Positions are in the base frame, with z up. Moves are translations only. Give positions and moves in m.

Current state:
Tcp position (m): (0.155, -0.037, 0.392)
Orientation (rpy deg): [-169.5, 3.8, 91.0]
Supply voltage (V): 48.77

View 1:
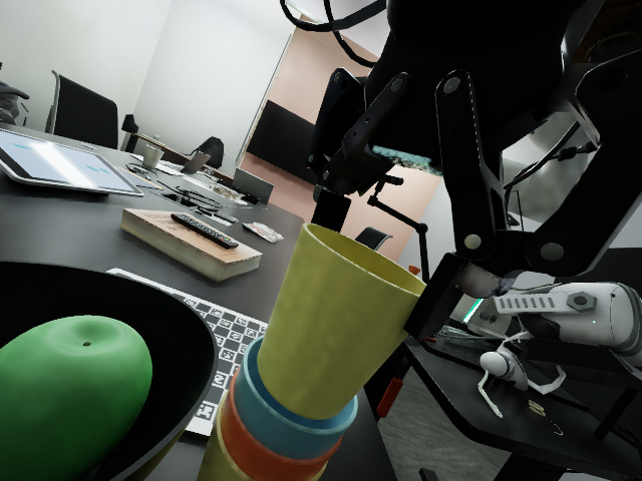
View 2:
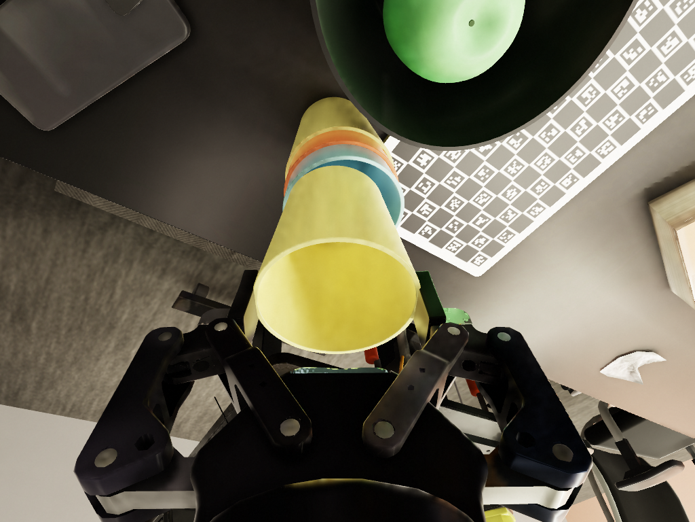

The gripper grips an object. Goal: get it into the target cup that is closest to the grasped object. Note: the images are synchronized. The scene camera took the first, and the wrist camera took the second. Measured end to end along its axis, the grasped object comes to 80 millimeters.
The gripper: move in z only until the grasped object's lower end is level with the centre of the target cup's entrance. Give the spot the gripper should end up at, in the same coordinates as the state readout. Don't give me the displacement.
(0.155, -0.037, 0.385)
